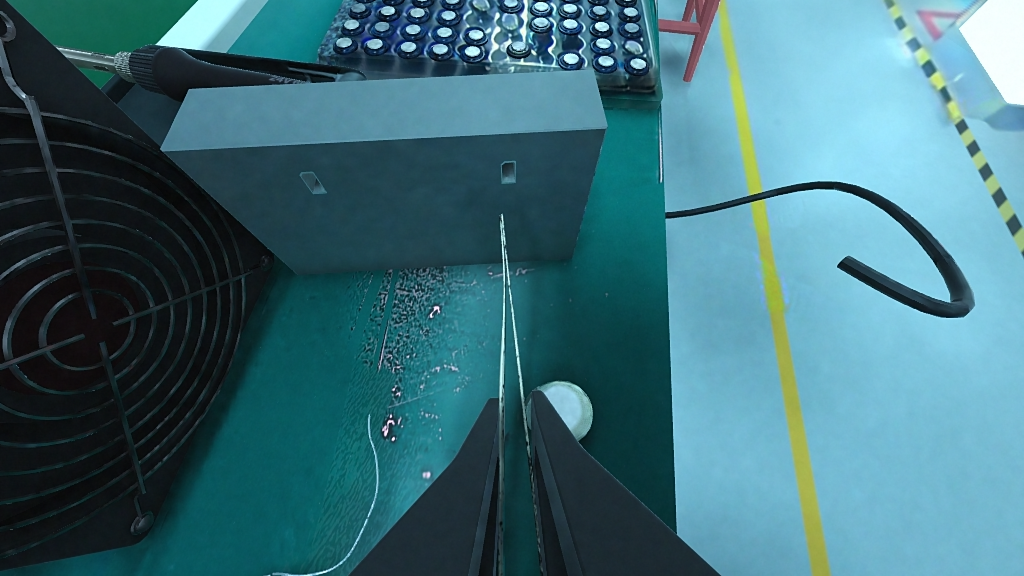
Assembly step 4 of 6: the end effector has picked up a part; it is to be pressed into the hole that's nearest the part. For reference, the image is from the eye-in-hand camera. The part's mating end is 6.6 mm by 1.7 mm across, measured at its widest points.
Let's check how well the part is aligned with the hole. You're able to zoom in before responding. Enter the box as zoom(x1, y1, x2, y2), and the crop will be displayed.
zoom(400, 130, 570, 300)
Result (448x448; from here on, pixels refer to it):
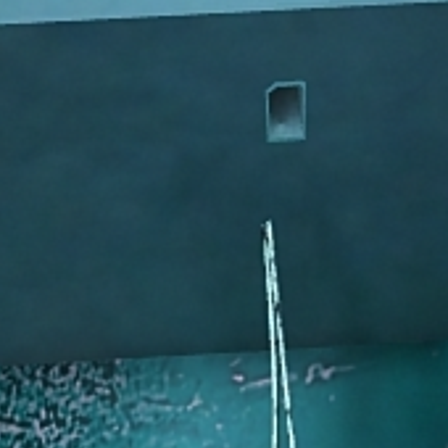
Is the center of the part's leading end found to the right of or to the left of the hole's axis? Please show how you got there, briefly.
Leading end at (267, 229), hole at (285, 112)
Gap along the axis ≈ 19.1 mm
Pushed straight in, it lands at (259, 112)
Its miss has a component of 26.0 px to the left
Scale that way ≈ 7.61 px/mm
Offset = 26.0 / 7.61 = 3.4 mm
Answer: Left
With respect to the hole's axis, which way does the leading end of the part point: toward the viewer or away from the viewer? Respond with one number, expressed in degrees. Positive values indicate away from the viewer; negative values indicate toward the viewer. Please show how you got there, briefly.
If it were straight, the part would be seen about 53° from end-on
It's seen about 69° from end-on
Its back end leans 69 - 53 = 16° away from the viewer, so its leading end points toward the viewer
Answer: -16
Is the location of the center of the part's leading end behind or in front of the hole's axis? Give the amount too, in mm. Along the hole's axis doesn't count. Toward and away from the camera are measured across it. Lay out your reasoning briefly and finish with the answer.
Leading end at (267, 229), hole at (285, 112)
Gap along the axis ≈ 19.1 mm
Pushed straight in, it lands at (259, 112)
Its miss has a component of 2.2 px toward the viewer
Scale that way ≈ 5.48 px/mm
Offset = 2.2 / 5.48 = 0.4 mm
Answer: In front, 0.4 mm
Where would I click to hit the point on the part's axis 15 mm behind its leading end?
(274, 348)
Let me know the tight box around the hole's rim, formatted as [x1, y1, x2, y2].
[268, 85, 302, 138]
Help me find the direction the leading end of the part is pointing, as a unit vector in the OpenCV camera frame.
[-0.06, -0.98, 0.17]
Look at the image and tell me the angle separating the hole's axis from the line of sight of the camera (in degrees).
47°
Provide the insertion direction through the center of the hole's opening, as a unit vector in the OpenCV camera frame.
[-0.06, -0.89, 0.44]
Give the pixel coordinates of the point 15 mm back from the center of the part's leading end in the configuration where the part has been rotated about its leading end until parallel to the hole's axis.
(274, 334)
